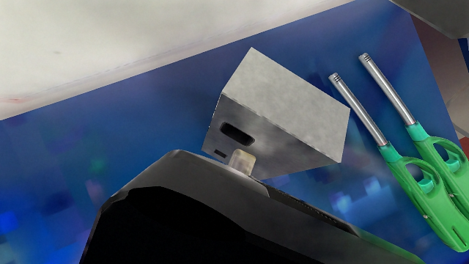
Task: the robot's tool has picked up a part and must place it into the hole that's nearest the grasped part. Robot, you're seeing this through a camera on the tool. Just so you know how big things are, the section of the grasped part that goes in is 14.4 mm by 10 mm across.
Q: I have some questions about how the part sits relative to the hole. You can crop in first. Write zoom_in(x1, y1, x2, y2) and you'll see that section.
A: zoom_in(180, 90, 280, 190)
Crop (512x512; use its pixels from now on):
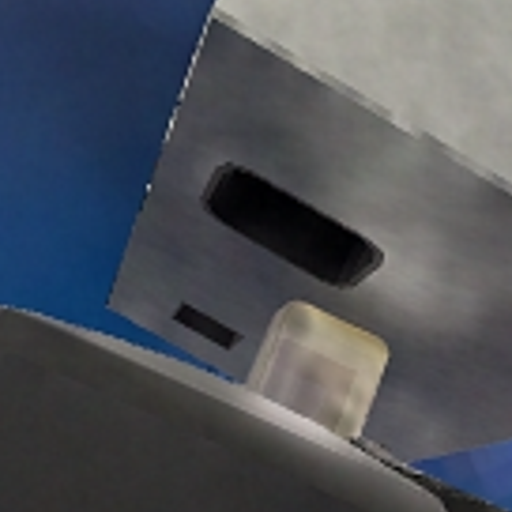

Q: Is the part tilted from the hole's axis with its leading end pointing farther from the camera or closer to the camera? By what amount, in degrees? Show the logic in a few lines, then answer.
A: If it were straight, the part would be seen about 69° from end-on
It's seen about 73° from end-on
Its tail end leans 73 - 69 = 4° farther from the camera, so its leading end points closer to the camera
Answer: 4° closer

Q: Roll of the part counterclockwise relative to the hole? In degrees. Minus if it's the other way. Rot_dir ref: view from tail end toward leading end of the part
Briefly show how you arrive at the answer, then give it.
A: Across its leading end, its midline runs from (283, 299) to (383, 346)
Matched to the hole, that would run from (283, 299) to (384, 346)
So it's rolled about 0°
Answer: 0

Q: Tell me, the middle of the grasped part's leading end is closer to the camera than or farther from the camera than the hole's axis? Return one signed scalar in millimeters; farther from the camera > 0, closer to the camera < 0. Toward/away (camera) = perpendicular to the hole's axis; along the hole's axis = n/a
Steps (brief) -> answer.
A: Leading end at (334, 323), hole at (288, 230)
Gap along the axis ≈ 3.1 mm
Pushed straight in, it lands at (344, 302)
Its miss has a component of 39.7 px farther from the camera
Scale that way ≈ 3.35 px/mm
Offset = 39.7 / 3.35 = 11.9 mm
Answer: 11.9

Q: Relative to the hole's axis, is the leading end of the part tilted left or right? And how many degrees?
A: 4° left

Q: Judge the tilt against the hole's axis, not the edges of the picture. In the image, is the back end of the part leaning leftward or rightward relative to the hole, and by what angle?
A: Rightward, 4°

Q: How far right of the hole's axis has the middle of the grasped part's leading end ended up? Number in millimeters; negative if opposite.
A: 9.9
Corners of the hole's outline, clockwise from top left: (229, 161), (385, 252), (339, 289), (202, 210)
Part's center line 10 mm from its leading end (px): (305, 398)
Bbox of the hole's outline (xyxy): [202, 161, 385, 289]
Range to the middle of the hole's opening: 9.9 cm
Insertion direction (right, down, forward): [0.43, -0.79, 0.43]
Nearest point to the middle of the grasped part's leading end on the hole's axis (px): (276, 252)
